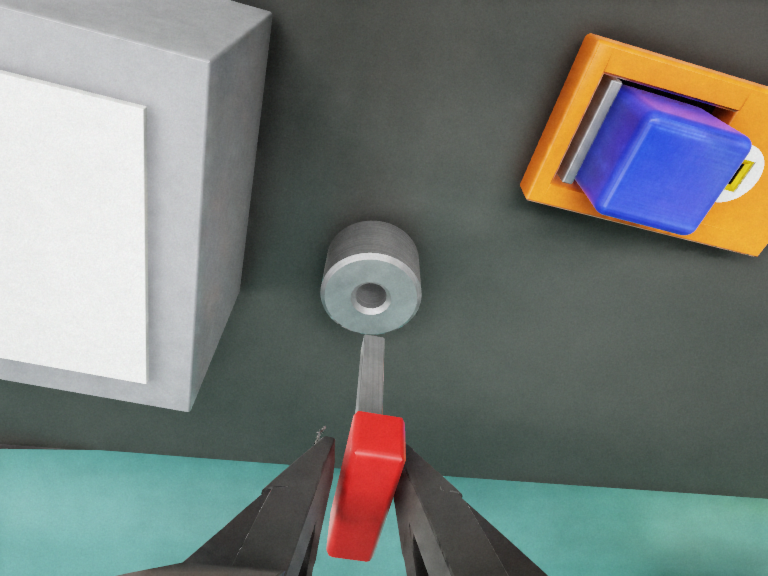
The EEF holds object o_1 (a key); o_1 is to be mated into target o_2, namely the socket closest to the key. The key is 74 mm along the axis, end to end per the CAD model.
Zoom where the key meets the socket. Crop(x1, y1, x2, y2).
crop(300, 270, 460, 430)
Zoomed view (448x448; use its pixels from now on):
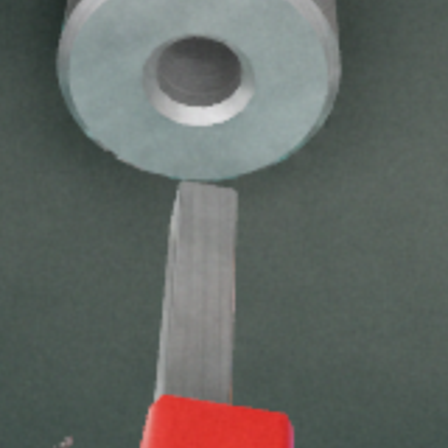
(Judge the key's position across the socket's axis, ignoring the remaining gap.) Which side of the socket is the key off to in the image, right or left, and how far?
Right, 1.7 mm
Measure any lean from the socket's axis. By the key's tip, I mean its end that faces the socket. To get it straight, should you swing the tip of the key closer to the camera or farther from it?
closer
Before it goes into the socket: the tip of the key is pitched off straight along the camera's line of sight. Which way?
Away from the lens
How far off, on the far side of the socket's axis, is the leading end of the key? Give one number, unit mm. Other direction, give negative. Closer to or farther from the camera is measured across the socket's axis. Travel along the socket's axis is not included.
-0.4
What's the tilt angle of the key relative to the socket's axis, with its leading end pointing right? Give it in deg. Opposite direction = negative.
1
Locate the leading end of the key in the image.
(203, 205)
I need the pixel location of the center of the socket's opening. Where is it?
(198, 80)
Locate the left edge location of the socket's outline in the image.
(144, 77)
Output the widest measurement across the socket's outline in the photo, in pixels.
106 px
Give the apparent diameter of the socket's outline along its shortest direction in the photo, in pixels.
85 px
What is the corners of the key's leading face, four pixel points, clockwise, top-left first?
(180, 177), (237, 187), (226, 232), (170, 222)
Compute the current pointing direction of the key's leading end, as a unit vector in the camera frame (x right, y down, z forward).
[0.02, -0.52, 0.85]
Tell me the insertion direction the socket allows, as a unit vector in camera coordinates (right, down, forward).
[0.01, -0.58, 0.82]
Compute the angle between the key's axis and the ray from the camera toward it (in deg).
38 degrees
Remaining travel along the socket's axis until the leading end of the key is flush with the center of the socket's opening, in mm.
29.3 mm
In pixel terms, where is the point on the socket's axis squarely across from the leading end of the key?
(191, 206)
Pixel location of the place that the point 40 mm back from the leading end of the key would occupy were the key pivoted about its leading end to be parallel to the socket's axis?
(193, 435)
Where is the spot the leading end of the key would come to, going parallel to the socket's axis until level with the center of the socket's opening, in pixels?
(209, 78)
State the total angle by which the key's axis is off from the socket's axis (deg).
4 degrees
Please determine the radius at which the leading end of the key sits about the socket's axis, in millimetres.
1.8 mm
